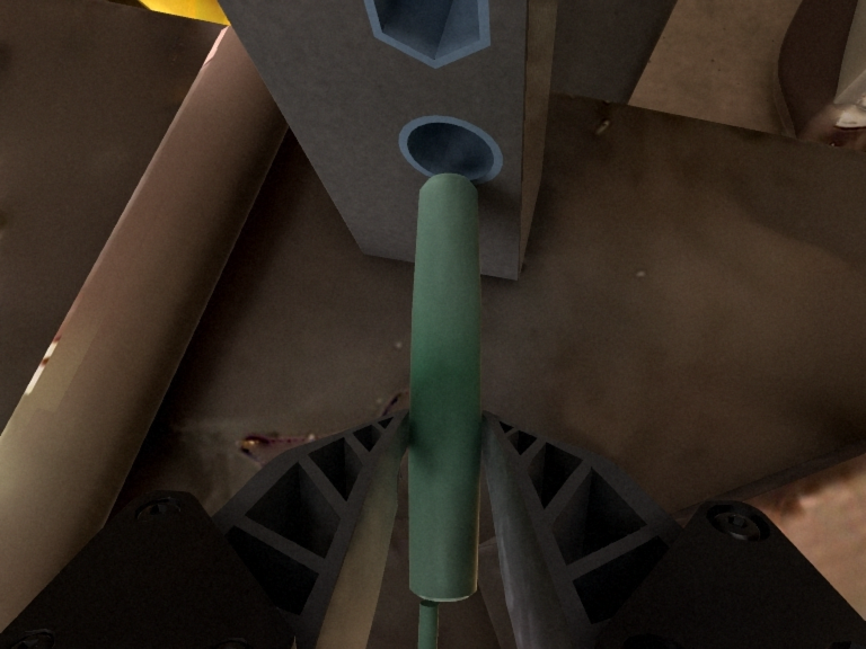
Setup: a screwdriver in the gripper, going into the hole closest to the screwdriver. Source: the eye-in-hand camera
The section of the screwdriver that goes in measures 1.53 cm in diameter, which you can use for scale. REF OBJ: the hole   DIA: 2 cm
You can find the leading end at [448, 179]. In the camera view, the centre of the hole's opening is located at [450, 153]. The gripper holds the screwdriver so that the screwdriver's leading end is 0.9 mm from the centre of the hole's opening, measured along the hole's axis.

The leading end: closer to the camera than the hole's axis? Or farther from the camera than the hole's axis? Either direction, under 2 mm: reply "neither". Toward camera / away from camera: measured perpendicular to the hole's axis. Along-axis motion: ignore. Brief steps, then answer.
Leading end at [448, 179], hole at [450, 153]
Gap along the axis ≈ 0.9 mm
Pushed straight in, it lands at [449, 176]
Its miss has a component of 21.8 px farther from the camera
Scale that way ≈ 2.5 px/mm
Offset = 21.8 / 2.5 = 8.7 mm
=> Farther
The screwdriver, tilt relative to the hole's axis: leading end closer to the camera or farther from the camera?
Closer
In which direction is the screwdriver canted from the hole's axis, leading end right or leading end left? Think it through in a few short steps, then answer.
Leading end at [448, 179]
50 mm back along its center line: [444, 387]
If it were straight, that would be at [393, 376]
The difference has a component of 54.0 px right
At about 4.57 px/mm, that's 54.0 / 4.57 = 11.8 mm
Its rear end leans asin(11.8 / 50) = 14° that way, so its leading end points left
=> Left
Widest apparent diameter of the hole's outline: 90 px
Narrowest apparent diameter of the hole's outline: 54 px
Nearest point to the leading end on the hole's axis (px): [449, 156]
